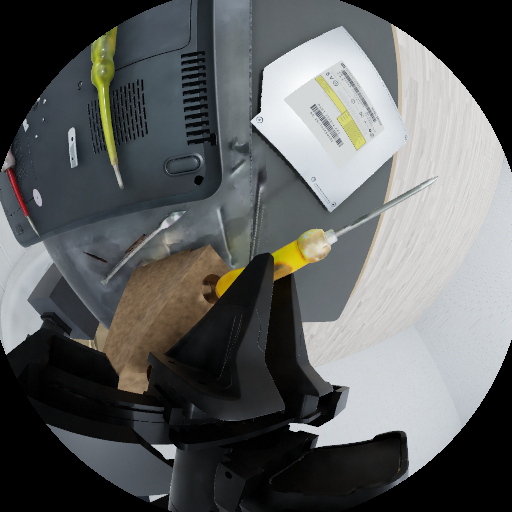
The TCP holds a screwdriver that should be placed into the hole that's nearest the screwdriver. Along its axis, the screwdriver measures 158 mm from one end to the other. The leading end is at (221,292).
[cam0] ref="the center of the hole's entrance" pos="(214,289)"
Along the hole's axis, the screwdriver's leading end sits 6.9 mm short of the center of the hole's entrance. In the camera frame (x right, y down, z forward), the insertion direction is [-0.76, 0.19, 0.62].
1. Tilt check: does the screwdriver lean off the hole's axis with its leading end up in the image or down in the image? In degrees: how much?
16° down
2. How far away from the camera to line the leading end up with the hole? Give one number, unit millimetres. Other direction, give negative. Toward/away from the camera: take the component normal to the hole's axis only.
-1
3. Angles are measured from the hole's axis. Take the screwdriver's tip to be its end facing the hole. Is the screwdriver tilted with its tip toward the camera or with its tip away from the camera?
It's tilted 6° with its tip toward the camera.
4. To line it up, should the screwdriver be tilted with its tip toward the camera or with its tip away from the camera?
Tilt it 6° with its tip away from the camera.
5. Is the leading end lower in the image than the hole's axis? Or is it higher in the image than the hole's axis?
lower
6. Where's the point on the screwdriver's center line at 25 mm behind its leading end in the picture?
(247,280)
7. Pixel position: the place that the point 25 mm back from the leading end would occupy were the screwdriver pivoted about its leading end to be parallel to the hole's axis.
(246,290)
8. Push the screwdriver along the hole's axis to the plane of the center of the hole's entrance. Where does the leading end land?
(215,293)
